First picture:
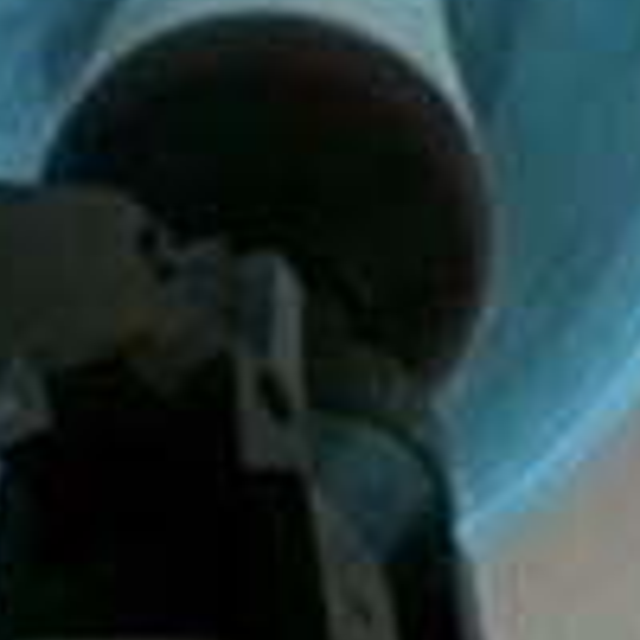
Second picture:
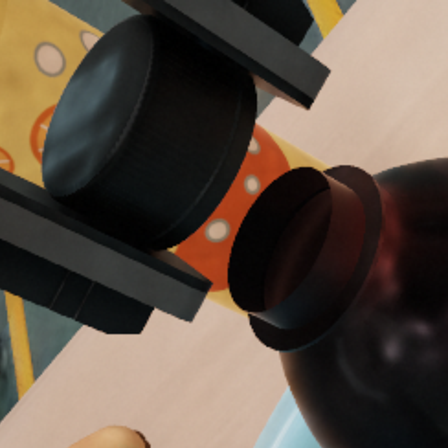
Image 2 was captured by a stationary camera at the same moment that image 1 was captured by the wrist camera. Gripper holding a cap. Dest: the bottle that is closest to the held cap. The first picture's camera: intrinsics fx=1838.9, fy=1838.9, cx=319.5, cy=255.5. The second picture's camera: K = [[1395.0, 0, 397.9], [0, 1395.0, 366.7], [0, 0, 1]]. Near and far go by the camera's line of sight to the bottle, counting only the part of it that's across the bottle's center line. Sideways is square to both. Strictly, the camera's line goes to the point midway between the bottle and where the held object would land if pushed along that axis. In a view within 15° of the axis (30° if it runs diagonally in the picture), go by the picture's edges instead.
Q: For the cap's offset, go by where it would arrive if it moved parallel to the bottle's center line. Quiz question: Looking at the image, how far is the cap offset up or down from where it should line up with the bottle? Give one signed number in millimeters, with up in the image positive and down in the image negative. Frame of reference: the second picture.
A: +4.9 mm
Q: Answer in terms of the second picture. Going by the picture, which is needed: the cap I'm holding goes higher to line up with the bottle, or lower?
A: lower
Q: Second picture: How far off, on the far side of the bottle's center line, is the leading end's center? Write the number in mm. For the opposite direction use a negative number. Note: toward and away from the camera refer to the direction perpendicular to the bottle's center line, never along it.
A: +4.5
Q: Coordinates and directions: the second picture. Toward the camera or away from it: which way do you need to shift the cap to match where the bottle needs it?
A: Toward
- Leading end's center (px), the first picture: x=304, y=465
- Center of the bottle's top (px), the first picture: x=253, y=361
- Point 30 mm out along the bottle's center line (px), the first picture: x=242, y=477
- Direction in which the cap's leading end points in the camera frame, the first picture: [-0.02, -0.35, 0.94]
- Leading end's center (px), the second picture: x=193, y=158
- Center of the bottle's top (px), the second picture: x=310, y=256
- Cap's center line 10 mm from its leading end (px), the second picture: x=138, y=127
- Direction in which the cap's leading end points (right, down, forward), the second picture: [0.72, 0.36, 0.60]
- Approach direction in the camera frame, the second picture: [0.71, 0.34, 0.62]
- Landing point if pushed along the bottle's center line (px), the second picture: x=311, y=222
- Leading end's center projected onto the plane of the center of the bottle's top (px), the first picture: x=307, y=374
